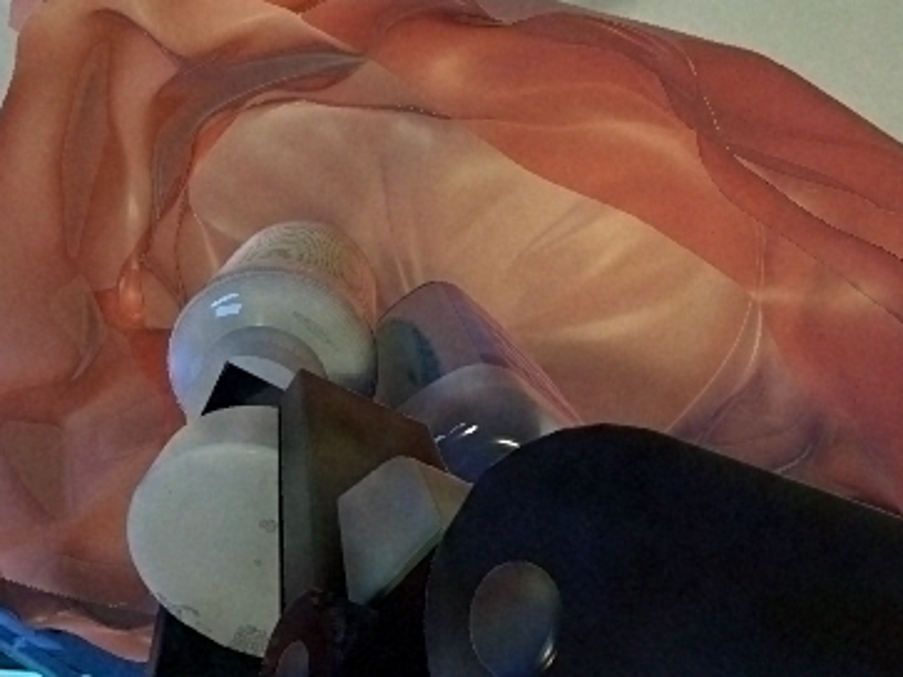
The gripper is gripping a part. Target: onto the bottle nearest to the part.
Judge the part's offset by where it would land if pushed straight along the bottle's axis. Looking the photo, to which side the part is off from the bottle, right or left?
Right

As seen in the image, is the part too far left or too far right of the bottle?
Too far right

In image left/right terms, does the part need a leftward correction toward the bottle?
Yes

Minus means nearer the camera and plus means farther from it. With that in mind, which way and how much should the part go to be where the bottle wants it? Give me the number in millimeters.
+6.5 mm
